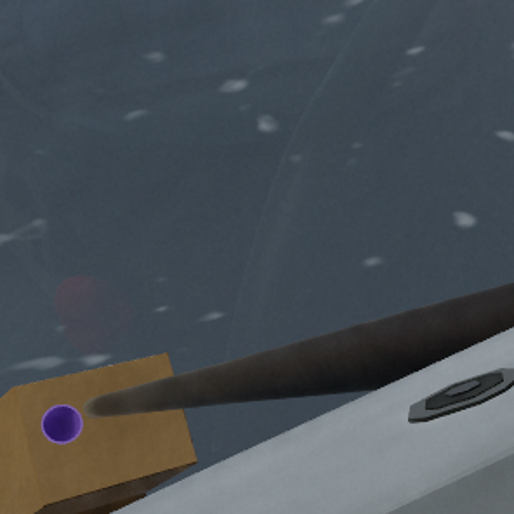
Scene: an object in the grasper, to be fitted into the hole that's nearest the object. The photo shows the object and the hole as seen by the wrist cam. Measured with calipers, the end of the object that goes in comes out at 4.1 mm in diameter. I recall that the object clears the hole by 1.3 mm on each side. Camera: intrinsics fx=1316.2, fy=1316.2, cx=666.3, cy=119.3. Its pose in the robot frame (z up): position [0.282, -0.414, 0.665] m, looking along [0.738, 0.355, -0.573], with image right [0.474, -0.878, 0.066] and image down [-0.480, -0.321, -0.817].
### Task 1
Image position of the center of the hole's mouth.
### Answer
(62, 424)
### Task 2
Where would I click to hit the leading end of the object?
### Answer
(92, 408)
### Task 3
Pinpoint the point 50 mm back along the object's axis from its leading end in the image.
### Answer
(177, 392)
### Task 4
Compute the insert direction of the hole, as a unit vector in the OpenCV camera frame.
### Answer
[-0.63, 0.40, 0.66]
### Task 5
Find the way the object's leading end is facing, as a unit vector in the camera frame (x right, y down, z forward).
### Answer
[-0.59, 0.22, 0.78]
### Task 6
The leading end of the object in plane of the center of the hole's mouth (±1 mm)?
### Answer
no
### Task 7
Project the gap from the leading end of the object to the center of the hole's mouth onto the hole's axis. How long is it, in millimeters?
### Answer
24.2 mm
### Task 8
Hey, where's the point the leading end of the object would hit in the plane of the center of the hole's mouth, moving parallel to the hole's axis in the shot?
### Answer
(48, 440)
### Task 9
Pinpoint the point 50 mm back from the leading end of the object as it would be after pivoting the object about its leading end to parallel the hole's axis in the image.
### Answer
(205, 323)
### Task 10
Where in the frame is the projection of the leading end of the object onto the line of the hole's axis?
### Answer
(106, 390)
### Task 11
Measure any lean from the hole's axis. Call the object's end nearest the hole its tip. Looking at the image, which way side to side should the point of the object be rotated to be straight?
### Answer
Left
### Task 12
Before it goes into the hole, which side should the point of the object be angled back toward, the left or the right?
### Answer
It should be angled back toward the left.
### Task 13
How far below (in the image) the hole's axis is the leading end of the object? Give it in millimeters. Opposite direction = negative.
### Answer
+3.6
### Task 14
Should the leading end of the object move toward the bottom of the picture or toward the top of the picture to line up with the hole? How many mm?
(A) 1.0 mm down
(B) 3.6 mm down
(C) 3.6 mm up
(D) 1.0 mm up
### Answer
C
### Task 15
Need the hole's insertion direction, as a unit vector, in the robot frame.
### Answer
[0.00, 0.66, -0.75]
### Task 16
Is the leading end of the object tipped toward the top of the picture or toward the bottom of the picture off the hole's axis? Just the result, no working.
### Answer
up
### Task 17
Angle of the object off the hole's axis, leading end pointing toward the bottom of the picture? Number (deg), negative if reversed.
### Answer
-12
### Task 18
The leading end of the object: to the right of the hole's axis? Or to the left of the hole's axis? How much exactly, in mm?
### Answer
left, 1.7 mm
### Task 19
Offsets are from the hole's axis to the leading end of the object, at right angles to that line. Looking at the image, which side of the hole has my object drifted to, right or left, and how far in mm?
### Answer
Left, 1.7 mm
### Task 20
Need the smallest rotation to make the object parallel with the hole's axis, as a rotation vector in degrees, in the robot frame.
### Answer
[-6, 8, 7]
